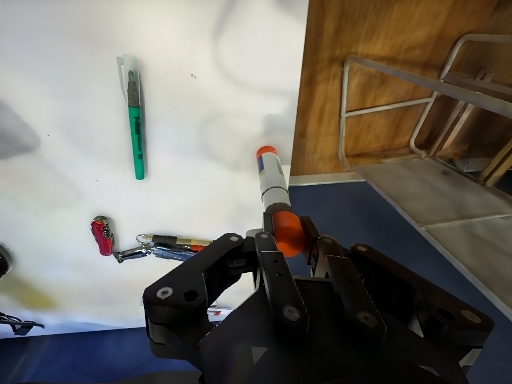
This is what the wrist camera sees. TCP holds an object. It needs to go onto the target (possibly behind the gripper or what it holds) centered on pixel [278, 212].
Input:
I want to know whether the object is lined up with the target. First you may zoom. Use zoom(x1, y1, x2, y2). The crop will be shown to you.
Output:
zoom(240, 190, 340, 290)
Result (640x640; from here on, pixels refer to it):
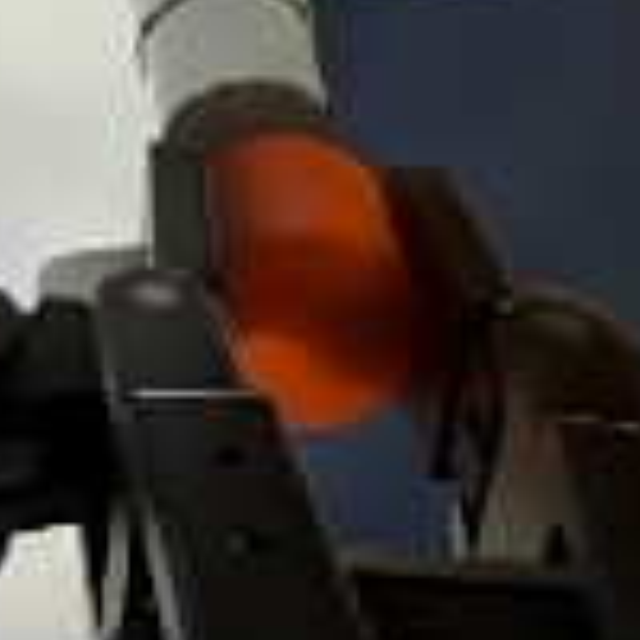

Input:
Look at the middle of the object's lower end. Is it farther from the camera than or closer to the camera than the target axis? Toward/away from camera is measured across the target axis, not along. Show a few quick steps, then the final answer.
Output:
Leading end at (281,228), target at (245,140)
Gap along the axis ≈ 11.1 mm
Pushed straight on, it lands at (267,166)
Its miss has a component of 29.4 px farther from the camera
Scale that way ≈ 4.82 px/mm
Offset = 29.4 / 4.82 = 6.1 mm
Final answer: Farther

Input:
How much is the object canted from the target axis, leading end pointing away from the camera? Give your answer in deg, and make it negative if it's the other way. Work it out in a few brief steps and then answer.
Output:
If it were straight, the object would be seen about 52° from end-on
It's seen about 30° from end-on
Its tail end leans 52 - 30 = 22° closer to the camera, so its leading end points farther from the camera
Final answer: 22
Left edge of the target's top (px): (159,158)
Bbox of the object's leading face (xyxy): [178, 135, 384, 316]
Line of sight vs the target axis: 48 degrees
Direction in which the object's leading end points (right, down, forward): [0.02, -0.33, 0.94]
